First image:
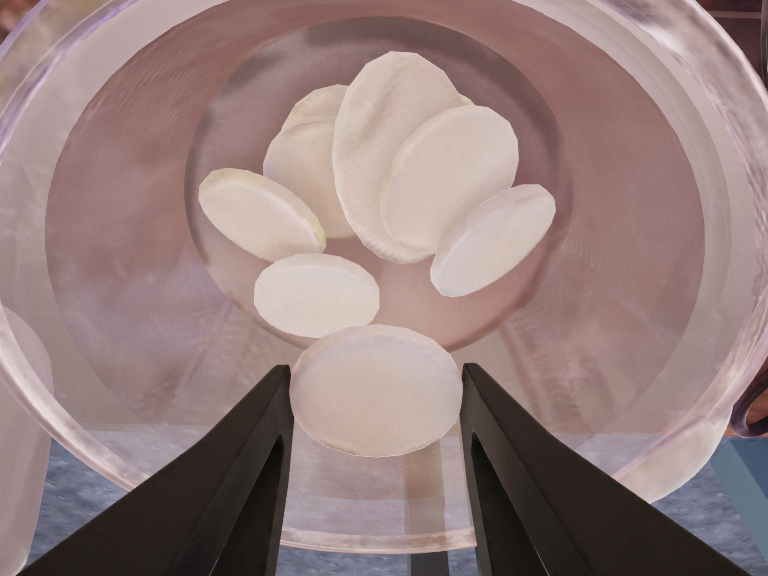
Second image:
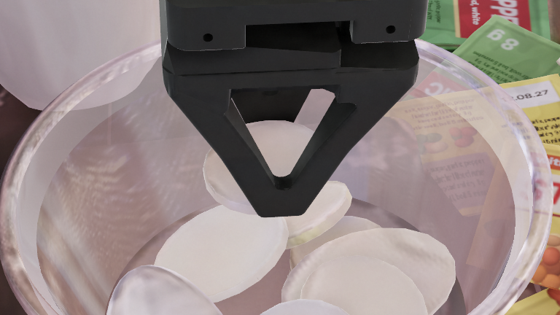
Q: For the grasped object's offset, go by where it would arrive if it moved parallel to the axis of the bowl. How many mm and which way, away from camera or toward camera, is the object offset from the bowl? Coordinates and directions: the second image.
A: 0.8 mm toward the camera.

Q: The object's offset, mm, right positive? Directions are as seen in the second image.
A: -1.4 mm

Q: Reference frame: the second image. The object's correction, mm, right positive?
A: 1.4 mm

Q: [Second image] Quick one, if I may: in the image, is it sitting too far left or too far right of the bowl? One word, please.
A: left

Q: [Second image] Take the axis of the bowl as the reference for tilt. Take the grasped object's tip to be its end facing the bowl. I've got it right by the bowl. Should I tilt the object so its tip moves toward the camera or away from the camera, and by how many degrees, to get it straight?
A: Tip toward the camera, 3.2°
